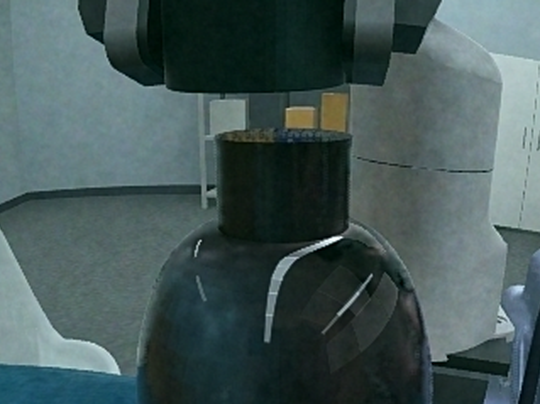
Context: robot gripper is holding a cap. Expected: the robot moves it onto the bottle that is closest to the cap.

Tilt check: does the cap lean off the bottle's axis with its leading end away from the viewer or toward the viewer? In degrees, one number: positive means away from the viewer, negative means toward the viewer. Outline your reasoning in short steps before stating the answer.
If it were straight, the cap would be seen about 90° from end-on
It's seen about 83° from end-on
Its tail end leans 90 - 83 = 7° toward the viewer, so its leading end points away from the viewer
So: 7
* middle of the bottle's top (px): [283, 133]
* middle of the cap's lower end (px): [255, 80]
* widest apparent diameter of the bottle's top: 139 px
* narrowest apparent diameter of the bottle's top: 14 px
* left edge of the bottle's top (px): [213, 135]
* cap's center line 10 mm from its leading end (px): [255, 20]
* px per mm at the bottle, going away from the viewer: 0.6
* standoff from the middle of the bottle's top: 9.6 mm
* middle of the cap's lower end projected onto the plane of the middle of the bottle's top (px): [255, 138]
